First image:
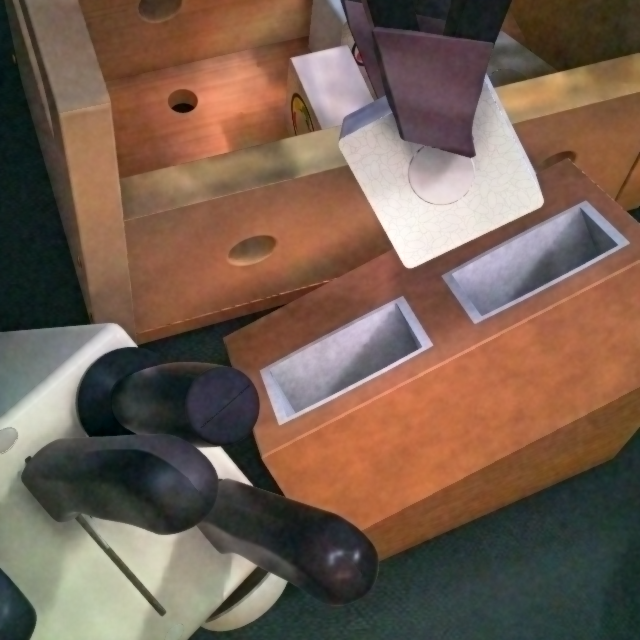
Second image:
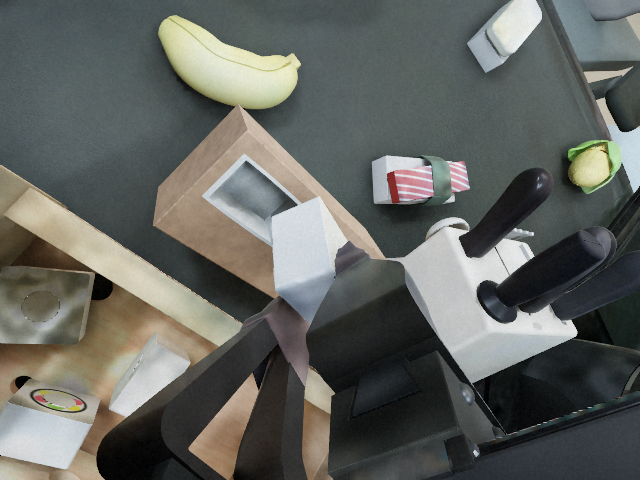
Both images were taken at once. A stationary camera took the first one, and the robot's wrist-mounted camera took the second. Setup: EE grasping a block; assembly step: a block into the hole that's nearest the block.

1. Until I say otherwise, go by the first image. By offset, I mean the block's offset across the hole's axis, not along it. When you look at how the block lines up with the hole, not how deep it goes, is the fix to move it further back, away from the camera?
Yes
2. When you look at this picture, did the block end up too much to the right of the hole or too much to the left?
left
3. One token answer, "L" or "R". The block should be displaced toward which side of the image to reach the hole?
R
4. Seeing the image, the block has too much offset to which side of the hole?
The left
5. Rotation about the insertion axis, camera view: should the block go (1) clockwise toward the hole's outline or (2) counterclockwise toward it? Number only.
2
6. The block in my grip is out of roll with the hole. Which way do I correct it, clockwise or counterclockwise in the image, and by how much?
Counterclockwise, by 13°.
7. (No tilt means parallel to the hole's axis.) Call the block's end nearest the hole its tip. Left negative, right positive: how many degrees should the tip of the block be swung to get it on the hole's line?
-5°
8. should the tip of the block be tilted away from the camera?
yes
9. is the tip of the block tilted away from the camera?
no
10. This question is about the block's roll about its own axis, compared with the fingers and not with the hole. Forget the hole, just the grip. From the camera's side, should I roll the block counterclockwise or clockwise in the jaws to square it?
counterclockwise
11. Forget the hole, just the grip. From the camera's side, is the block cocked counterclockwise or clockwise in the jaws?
clockwise
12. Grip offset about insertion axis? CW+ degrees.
+8°
